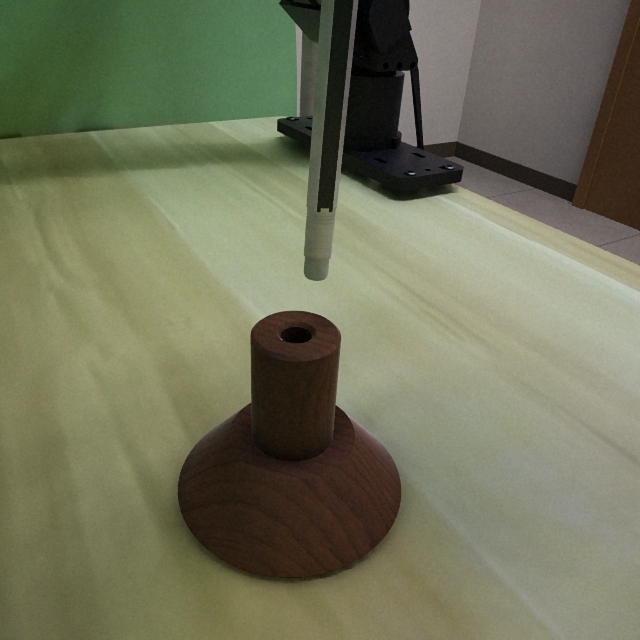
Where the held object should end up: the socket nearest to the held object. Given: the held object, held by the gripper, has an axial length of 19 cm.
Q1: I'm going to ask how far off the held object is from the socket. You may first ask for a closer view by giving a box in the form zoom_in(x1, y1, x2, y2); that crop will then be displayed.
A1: zoom_in(230, 150, 440, 360)
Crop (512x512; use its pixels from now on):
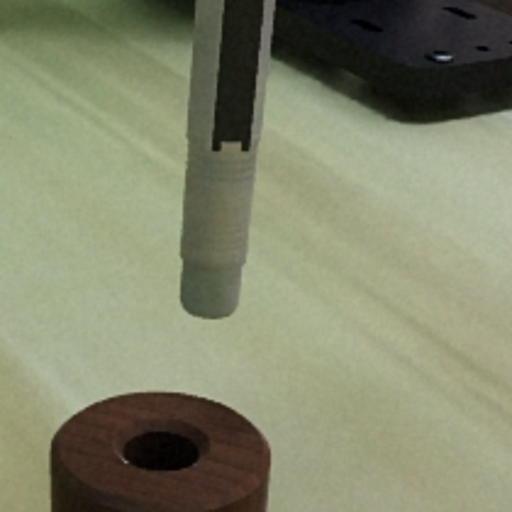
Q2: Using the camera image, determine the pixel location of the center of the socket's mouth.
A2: (161, 443)
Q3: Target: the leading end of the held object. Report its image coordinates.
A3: (208, 308)
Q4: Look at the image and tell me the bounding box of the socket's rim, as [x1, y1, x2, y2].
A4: [117, 420, 204, 468]
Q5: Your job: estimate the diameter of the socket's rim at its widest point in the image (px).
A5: 87 px
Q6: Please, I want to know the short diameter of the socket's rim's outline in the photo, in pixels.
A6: 47 px
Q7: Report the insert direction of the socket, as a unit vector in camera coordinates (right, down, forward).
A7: [-0.05, 0.85, 0.52]
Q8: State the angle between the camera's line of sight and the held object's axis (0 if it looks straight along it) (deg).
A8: 62.4 degrees
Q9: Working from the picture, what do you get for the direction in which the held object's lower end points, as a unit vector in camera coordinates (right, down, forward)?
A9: [-0.08, 0.85, 0.53]
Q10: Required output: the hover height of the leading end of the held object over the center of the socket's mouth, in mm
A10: 17.4 mm
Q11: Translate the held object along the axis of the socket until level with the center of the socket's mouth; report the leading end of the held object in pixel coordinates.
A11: (201, 440)
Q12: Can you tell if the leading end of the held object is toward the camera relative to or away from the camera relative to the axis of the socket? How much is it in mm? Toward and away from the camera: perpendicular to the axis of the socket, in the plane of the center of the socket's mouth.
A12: away, 1.1 mm
